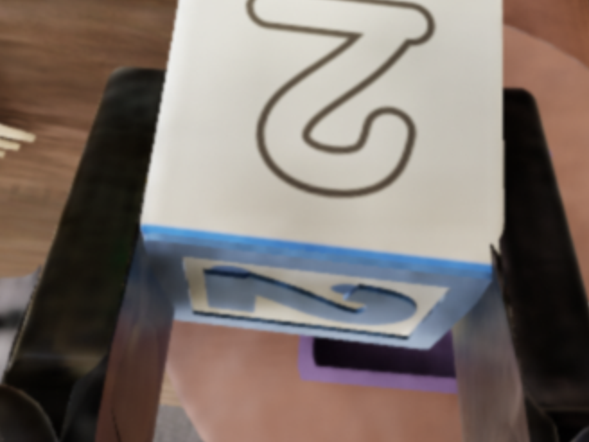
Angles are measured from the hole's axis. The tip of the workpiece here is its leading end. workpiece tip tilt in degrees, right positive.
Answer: -2

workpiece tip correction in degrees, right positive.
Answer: 2

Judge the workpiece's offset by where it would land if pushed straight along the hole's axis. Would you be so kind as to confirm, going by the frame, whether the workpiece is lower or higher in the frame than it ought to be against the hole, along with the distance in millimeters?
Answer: Higher, 1.2 mm

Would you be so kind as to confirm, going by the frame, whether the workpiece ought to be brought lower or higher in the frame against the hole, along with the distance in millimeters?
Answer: Lower, 1.2 mm

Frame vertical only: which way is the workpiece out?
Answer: Toward the top

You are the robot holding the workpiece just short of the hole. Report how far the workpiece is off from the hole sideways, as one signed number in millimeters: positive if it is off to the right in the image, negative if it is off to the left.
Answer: -18.1 mm

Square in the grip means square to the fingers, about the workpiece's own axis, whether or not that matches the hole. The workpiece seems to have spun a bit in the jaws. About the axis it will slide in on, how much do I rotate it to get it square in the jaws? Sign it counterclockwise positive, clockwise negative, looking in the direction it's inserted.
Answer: 2°

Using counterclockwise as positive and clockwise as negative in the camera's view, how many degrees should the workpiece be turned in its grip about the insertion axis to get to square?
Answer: +2°

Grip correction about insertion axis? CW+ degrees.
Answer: -2°

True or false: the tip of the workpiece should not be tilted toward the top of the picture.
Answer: False

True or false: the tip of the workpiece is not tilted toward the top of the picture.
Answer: True

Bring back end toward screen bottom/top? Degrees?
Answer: Toward screen bottom, 5°
